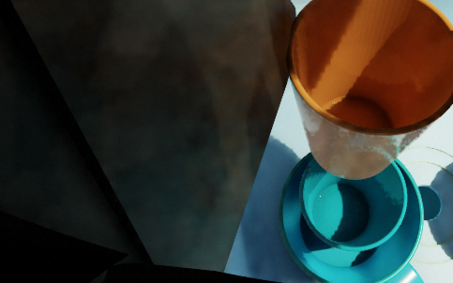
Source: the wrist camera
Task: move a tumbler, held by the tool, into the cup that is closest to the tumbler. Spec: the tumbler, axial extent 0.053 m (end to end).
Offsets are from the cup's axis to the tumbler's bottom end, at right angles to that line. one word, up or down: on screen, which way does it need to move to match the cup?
down
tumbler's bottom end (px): (352, 136)
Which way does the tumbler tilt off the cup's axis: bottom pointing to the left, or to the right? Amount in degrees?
right, 1 degree
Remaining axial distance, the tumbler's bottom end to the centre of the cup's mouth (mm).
Can't tell exactly from nearly end-on: roughly 19 to 36 mm. A look from the side would settle it.
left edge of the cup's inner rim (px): (302, 192)
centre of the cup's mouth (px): (353, 192)
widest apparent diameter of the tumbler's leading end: 90 px
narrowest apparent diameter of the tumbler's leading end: 83 px
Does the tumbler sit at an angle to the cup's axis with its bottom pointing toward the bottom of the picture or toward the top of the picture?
down
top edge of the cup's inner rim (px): (353, 143)
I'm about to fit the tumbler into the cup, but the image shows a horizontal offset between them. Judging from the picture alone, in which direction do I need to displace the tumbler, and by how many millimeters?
Right, 3.2 mm.
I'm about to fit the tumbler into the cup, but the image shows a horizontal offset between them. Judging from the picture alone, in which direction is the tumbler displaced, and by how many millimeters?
Left, 3.2 mm.
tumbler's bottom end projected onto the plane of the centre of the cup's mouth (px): (345, 155)
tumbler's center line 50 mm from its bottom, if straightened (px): (379, 69)
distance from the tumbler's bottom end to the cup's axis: 14.8 mm
